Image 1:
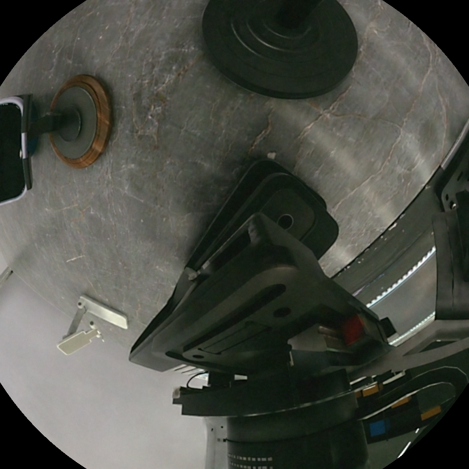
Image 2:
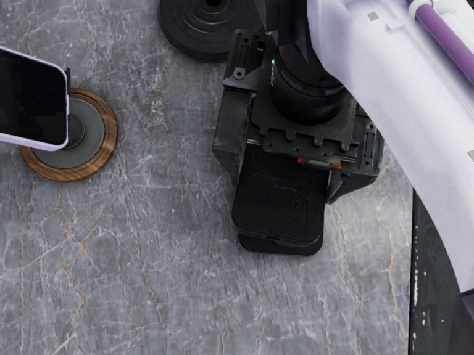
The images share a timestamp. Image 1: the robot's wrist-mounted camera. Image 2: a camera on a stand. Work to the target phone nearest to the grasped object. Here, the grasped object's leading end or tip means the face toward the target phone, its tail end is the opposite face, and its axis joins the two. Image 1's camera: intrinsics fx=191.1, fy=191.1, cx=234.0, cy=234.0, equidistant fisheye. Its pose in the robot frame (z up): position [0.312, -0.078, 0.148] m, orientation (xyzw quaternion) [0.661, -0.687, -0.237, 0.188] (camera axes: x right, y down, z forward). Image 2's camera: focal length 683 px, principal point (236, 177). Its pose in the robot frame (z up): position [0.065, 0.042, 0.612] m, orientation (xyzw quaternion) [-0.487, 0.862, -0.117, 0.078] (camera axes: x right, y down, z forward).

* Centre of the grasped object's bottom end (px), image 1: (246, 271)
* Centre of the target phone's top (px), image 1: (246, 248)
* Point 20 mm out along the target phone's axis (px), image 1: (246, 263)
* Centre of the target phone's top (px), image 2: (284, 171)
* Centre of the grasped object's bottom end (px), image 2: (286, 162)
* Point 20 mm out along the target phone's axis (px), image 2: (285, 164)
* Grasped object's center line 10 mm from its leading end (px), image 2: (287, 156)
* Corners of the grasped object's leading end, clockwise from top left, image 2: (258, 85), (338, 100), (317, 249), (227, 231)
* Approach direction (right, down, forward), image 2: [0.02, 0.28, 0.96]
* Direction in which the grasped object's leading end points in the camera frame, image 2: [-0.08, 0.47, 0.88]
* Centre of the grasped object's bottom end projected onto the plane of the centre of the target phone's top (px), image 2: (284, 171)
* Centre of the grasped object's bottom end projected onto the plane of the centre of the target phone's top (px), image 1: (246, 248)
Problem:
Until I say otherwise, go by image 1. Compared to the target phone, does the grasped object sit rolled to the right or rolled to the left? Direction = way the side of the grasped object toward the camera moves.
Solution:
Right
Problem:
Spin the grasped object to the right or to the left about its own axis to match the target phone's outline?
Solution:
Left
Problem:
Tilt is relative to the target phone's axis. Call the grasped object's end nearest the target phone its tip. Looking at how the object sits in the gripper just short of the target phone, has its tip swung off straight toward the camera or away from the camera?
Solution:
Its tip has swung 8° away from the camera.
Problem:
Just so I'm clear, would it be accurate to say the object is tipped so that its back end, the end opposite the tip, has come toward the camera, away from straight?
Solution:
Yes
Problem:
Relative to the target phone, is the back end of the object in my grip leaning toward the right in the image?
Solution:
Yes
